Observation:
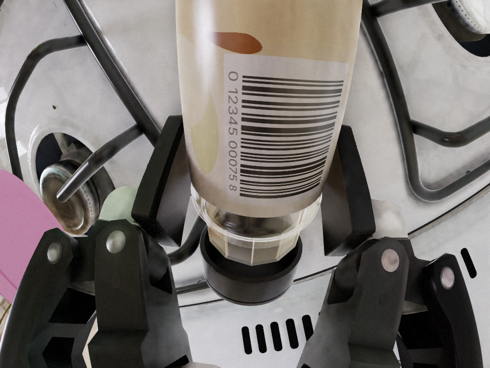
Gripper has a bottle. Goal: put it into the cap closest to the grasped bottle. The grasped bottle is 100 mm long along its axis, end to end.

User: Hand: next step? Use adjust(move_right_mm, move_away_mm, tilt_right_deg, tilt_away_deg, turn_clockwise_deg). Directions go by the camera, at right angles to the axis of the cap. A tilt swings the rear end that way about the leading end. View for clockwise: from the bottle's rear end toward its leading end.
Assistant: adjust(-0.2, -1.9, 0, 9, 0)
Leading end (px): (253, 225)
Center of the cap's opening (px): (251, 239)
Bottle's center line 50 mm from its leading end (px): (262, 106)
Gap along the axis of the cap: 6.3 mm
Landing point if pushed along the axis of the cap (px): (252, 236)
